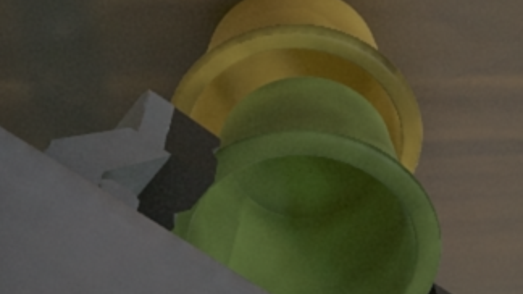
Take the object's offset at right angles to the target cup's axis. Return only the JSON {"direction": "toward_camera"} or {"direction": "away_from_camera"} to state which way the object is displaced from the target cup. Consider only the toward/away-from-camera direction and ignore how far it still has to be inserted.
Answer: {"direction": "toward_camera"}
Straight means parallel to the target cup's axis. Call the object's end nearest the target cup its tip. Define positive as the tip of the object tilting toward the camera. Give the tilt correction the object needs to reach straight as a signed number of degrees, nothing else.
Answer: 3
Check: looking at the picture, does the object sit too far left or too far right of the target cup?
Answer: Too far right
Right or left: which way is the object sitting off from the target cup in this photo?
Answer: right
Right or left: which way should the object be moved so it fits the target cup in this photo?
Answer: left
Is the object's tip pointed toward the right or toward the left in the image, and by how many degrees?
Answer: Toward the right, 2°
